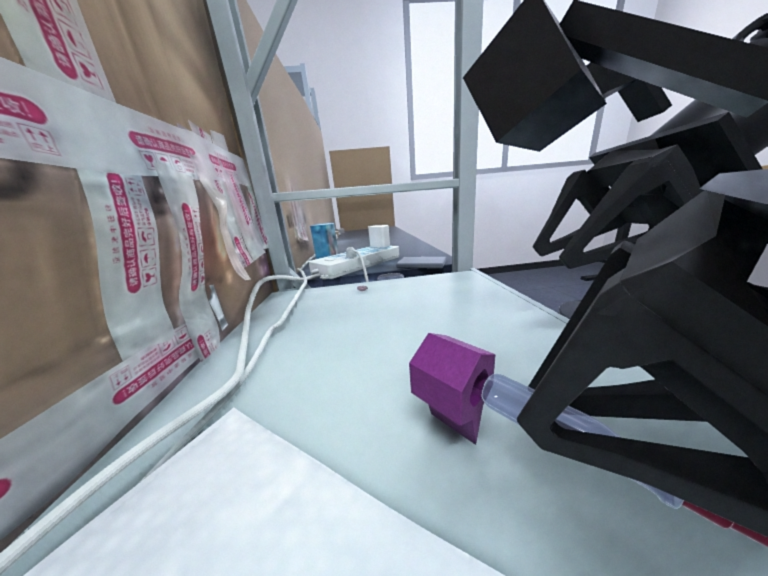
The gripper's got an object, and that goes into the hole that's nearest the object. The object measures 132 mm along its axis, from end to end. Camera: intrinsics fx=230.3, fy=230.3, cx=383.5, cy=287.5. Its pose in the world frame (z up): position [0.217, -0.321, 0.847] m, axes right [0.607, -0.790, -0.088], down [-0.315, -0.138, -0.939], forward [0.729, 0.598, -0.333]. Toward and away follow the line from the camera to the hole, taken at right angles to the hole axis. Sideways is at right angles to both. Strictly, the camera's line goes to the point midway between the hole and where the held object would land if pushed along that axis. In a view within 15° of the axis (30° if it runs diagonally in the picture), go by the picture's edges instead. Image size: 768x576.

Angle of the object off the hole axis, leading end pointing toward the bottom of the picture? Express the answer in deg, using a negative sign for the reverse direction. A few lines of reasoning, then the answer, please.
Leading end at [485, 386]
30 mm back along its center line: [550, 419]
If it were straight, that would be at [550, 418]
The difference has a component of 1.2 px toward the bottom of the picture
At about 2.25 px/mm, that's 1.2 / 2.25 = 0.5 mm
Its tail end leans asin(0.5 / 30) = 1° that way, so its leading end points toward the top of the picture
Answer: -1

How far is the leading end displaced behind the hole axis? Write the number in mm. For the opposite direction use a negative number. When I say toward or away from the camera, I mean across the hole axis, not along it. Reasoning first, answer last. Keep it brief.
Leading end at [485, 386], hole at [479, 387]
Gap along the axis ≈ 1.2 mm
Pushed straight in, it lands at [483, 385]
Its miss has a component of 3.0 px away from the viewer
Scale that way ≈ 0.61 px/mm
Offset = 3.0 / 0.61 = 4.9 mm
Answer: 4.9

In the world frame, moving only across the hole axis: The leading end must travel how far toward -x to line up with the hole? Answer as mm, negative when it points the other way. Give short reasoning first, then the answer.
Move toward the bottom of the picture ≈ 2.3 mm, along [-0.68, 0.11, -0.72]
Move away from the viewer ≈ -4.9 mm, along [0.71, -0.12, -0.69]
x: 2.3 × -0.68 + -4.9 × 0.71 = -5.0 mm
Answer: 5.0

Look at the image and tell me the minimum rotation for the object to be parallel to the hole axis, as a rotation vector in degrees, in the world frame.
[-1, 0, 1]

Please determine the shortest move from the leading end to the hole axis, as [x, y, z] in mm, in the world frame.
[-5.1, 0.8, 1.7]
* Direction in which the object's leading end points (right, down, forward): [-0.67, -0.21, 0.71]
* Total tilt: 1 degree
